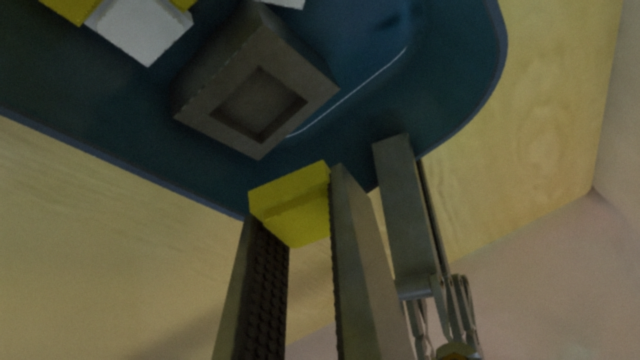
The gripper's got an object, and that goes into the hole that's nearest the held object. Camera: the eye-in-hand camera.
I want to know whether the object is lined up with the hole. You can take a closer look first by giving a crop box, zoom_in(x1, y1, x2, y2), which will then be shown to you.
zoom_in(110, 0, 430, 320)
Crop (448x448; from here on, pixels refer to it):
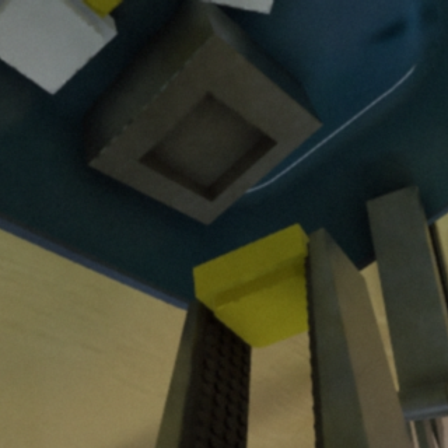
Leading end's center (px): (269, 274)
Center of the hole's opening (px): (209, 151)
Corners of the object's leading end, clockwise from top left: (192, 267), (297, 222), (338, 279), (245, 316)
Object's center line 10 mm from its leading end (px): (275, 303)
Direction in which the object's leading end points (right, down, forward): [-0.18, -0.78, 0.60]
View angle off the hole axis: 41 degrees

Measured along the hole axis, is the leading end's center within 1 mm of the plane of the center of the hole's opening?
No
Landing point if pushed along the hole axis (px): (219, 130)
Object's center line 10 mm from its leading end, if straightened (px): (279, 302)

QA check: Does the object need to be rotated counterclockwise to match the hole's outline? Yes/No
Yes

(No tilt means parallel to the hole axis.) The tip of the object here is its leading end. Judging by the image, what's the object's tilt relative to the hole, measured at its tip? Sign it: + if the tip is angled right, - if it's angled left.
7°

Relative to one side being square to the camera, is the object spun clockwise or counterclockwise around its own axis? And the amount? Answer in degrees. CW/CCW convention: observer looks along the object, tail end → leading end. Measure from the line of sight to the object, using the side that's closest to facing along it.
19 degrees counterclockwise

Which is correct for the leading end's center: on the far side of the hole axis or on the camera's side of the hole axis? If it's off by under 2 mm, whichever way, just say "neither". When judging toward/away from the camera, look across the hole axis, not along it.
Camera's side
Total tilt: 7 degrees
